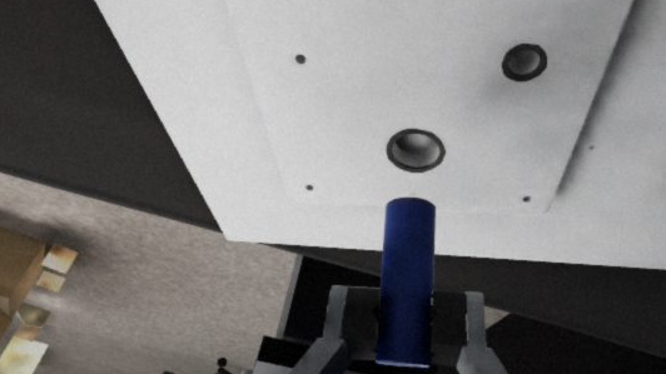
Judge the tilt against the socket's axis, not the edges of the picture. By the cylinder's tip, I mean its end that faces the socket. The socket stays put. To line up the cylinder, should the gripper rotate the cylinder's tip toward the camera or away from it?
Rotate the tip 17° away from the camera.

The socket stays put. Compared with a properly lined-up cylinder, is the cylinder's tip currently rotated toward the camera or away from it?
The tip is rotated 17° toward the camera.

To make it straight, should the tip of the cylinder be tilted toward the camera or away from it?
The tip should be tilted 17° away from the camera.

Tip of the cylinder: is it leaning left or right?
Left.

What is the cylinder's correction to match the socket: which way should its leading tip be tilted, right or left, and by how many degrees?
Right, 2 degrees

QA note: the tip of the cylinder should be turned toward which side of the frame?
Right

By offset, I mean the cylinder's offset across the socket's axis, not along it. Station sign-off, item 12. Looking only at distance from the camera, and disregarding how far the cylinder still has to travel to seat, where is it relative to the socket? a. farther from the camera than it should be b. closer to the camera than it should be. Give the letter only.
b
